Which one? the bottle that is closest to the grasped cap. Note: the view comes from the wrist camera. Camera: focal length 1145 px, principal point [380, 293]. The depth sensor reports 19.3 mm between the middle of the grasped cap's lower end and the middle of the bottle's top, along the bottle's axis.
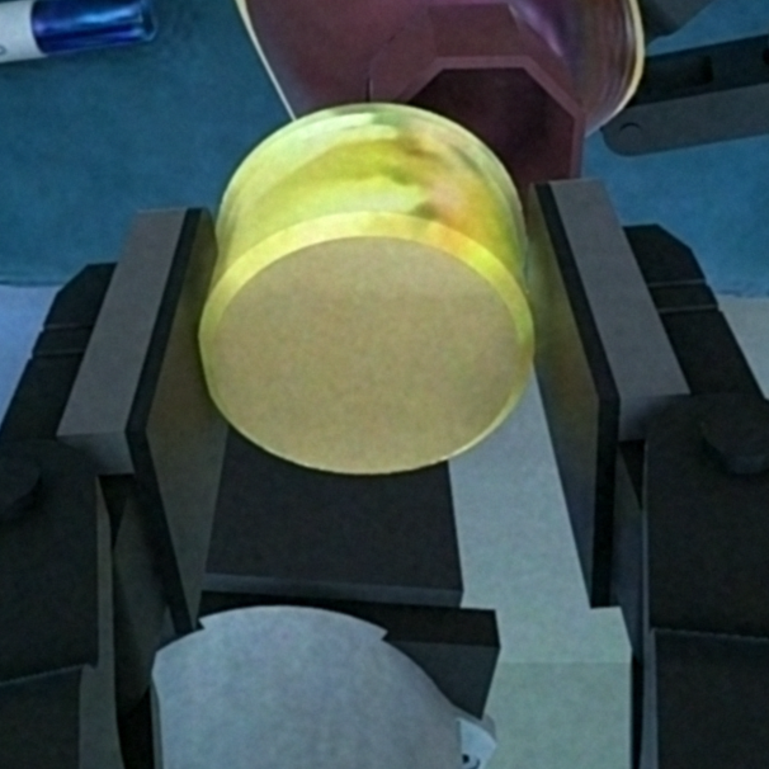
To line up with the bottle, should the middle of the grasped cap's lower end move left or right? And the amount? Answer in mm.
13.8 mm right
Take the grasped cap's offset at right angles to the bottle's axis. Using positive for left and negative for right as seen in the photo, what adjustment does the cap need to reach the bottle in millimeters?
-13.8 mm
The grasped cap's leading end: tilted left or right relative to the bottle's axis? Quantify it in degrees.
1 degree right
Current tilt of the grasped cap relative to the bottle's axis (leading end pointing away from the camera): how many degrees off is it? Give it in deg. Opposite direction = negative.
-1
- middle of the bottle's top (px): [479, 157]
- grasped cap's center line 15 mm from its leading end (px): [371, 317]
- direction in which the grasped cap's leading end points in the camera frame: [-0.01, -0.55, 0.84]
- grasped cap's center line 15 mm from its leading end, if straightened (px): [374, 315]
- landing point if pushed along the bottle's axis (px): [367, 162]
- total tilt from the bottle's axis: 1 degree
